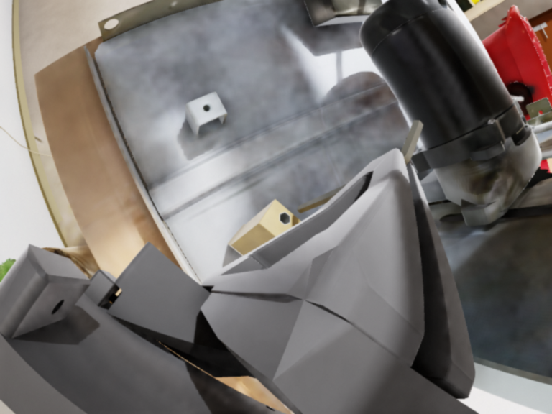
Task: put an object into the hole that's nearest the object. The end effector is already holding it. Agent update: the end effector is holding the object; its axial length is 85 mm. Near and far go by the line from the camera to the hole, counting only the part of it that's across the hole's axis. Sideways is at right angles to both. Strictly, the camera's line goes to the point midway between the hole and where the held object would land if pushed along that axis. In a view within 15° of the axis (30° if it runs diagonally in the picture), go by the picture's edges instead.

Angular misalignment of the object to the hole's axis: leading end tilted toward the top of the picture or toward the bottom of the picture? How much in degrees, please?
Up, 6°
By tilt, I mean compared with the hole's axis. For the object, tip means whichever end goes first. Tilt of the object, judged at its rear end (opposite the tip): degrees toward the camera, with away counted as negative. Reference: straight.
14°
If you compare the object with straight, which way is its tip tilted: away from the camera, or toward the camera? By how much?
Away from the camera, 14 degrees
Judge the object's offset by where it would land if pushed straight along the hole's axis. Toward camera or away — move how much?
8 mm toward the camera.
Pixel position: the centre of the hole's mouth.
[284, 218]
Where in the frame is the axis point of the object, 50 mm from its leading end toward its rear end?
[350, 187]
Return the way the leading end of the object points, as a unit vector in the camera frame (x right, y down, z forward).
[-0.38, 0.21, 0.90]
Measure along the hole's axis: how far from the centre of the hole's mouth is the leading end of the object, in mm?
8 mm
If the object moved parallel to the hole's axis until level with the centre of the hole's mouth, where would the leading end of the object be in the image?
[293, 213]
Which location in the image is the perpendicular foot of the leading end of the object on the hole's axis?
[291, 213]
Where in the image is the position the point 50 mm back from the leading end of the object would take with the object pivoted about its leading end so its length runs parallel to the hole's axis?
[358, 168]
